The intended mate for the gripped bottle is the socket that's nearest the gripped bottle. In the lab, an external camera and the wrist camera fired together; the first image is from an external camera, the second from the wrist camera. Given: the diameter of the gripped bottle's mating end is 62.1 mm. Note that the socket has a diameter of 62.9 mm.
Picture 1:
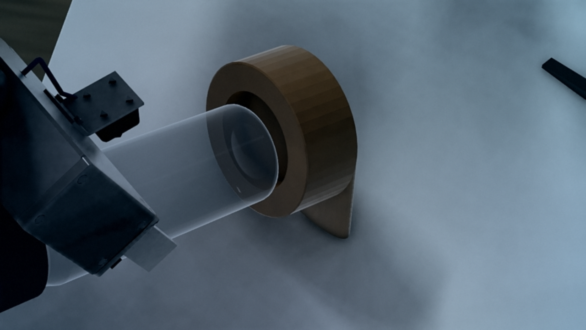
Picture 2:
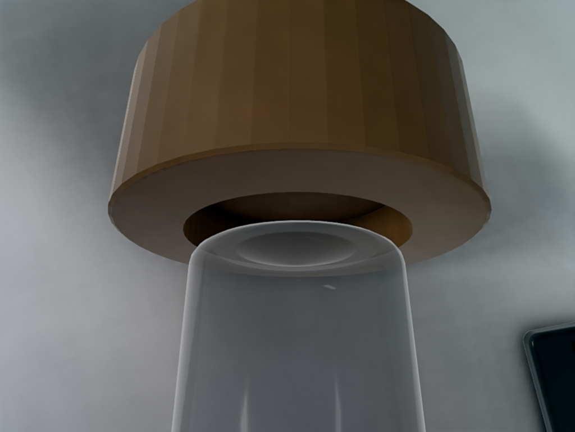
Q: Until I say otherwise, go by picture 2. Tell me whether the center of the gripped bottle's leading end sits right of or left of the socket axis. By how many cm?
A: 0.0 cm
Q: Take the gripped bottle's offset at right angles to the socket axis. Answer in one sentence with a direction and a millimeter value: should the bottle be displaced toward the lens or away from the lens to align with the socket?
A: It should be displaced 8 mm toward the lens.
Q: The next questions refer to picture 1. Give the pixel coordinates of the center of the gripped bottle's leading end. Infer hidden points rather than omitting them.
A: x=249, y=150
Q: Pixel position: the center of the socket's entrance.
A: x=254, y=140
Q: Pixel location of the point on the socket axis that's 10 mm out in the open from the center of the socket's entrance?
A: x=241, y=145
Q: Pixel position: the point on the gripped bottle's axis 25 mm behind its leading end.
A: x=217, y=163
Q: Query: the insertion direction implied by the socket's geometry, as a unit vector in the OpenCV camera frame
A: [0.76, -0.30, 0.57]
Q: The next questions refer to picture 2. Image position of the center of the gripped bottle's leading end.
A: x=296, y=251
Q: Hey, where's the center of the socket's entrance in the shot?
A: x=297, y=239
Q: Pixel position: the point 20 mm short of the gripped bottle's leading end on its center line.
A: x=296, y=319
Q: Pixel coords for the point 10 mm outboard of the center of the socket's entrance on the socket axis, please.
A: x=297, y=273
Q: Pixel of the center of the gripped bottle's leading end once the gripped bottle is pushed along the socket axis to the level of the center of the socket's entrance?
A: x=296, y=247
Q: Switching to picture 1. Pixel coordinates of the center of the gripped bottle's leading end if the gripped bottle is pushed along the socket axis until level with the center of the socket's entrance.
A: x=251, y=149
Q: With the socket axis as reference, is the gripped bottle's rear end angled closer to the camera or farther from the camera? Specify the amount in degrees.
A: 0°
